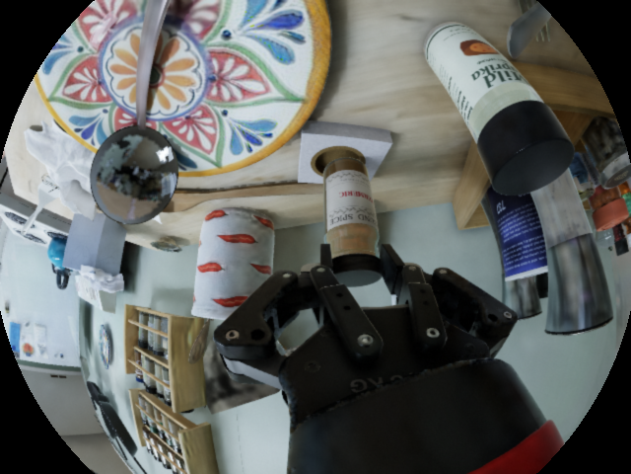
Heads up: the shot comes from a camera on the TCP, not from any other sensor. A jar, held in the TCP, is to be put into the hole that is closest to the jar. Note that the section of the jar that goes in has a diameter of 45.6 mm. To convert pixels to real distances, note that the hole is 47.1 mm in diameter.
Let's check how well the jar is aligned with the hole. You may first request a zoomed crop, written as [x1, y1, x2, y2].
[200, 90, 440, 330]
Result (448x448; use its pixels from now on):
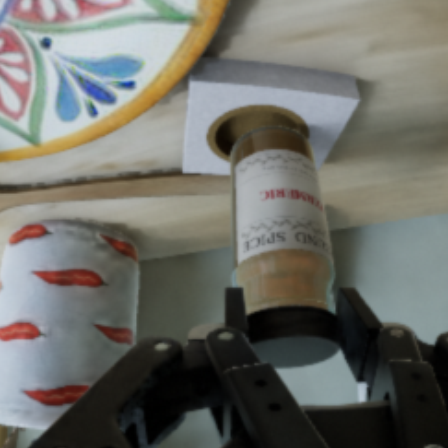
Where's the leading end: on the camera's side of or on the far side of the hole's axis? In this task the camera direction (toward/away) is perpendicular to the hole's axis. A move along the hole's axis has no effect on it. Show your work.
Leading end at [271, 154], hole at [258, 138]
Gap along the axis ≈ 7.3 mm
Pushed straight in, it lands at [270, 144]
Its miss has a component of 6.7 px away from the camera
Scale that way ≈ 1.07 px/mm
Offset = 6.7 / 1.07 = 6.3 mm
Answer: far side
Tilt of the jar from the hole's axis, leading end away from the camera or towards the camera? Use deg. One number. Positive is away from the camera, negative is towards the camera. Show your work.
Leading end at [271, 154]
50 mm back along its center line: [279, 228]
If it were straight, that would be at [278, 238]
The difference has a component of 7.8 px towards the camera
At about 0.83 px/mm, that's 7.8 / 0.83 = 9.4 mm
Its rear end leans asin(9.4 / 50) = 11° that way, so its leading end points away from the camera
Answer: 11
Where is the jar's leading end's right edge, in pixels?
[311, 152]
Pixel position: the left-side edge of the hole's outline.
[215, 141]
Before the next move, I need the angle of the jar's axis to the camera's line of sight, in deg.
45°
